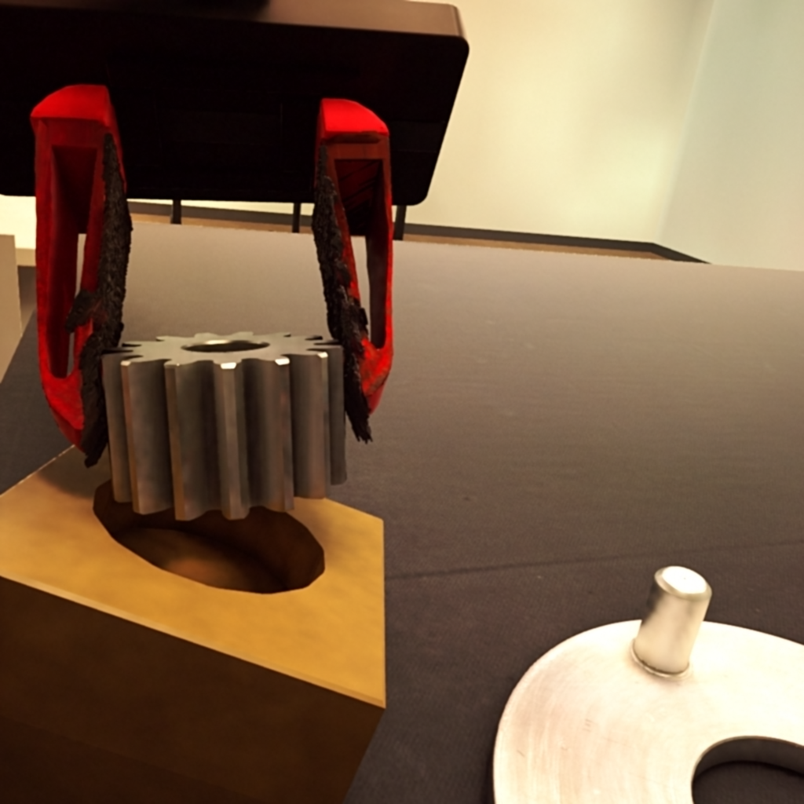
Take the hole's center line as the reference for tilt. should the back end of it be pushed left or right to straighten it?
right

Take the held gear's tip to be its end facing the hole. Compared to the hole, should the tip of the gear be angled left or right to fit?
Left.

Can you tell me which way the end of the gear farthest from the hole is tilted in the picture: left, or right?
Left

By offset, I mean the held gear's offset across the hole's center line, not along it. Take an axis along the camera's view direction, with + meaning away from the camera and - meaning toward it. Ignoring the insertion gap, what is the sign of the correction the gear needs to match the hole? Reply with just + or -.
-

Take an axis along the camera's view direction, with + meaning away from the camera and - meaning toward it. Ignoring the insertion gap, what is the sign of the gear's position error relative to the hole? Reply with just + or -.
+

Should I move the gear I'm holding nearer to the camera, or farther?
I should move it nearer.
